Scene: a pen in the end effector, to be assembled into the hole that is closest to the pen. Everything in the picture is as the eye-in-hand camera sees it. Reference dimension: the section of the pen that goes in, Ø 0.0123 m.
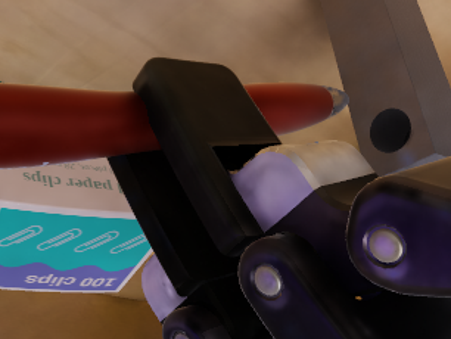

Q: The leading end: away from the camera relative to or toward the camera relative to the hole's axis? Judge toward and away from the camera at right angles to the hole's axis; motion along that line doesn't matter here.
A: away

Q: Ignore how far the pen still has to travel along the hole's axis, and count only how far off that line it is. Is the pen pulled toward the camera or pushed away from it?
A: pushed

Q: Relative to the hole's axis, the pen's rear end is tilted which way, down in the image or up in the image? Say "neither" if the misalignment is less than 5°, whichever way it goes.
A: down

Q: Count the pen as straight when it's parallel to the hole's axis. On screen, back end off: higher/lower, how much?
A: Lower, 15°

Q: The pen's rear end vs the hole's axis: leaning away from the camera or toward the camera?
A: toward

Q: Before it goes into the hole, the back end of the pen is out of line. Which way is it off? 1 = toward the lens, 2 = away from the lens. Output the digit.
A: 1
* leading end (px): (343, 99)
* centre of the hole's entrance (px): (390, 130)
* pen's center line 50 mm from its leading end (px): (237, 112)
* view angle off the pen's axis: 27°
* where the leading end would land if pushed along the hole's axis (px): (388, 118)
